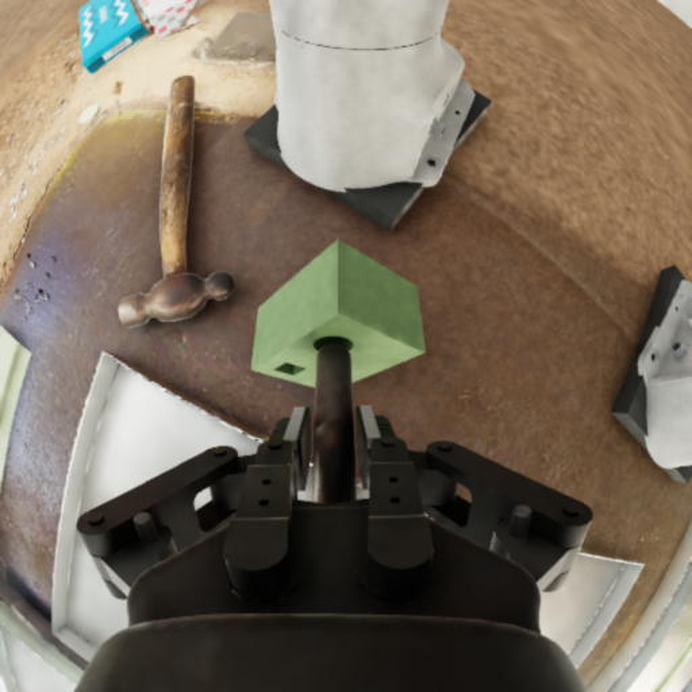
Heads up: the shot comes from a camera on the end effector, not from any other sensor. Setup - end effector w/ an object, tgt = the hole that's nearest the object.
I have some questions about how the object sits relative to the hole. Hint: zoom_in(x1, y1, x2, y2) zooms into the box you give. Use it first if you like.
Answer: zoom_in(240, 280, 420, 460)
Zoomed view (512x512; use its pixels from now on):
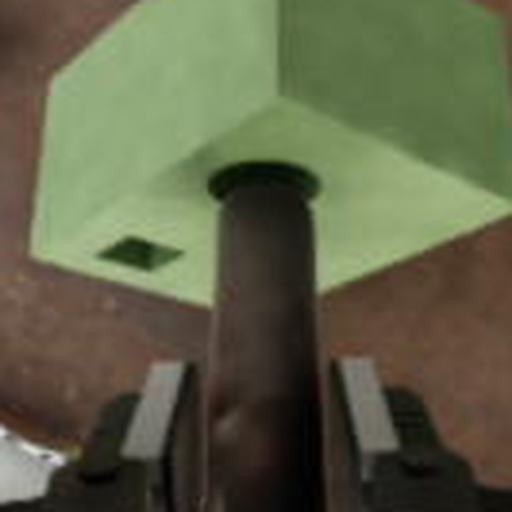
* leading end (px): [265, 207]
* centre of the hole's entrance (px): [264, 187]
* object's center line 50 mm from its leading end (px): [265, 461]
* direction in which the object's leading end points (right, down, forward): [-0.02, -0.79, 0.62]
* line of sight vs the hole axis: 63.5°
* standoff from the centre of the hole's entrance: 0.25 cm
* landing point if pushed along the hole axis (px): [265, 195]
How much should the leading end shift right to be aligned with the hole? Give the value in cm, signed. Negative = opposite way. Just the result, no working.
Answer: -0.02
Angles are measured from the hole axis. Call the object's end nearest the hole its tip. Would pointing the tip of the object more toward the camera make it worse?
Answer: No
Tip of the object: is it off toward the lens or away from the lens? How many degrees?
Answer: Away from the lens, 11.7°
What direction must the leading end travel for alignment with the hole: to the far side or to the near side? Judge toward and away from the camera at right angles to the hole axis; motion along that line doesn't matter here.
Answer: near side
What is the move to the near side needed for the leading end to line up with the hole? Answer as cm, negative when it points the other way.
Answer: 0.34
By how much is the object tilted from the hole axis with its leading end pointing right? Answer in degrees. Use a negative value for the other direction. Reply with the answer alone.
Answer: 0.0
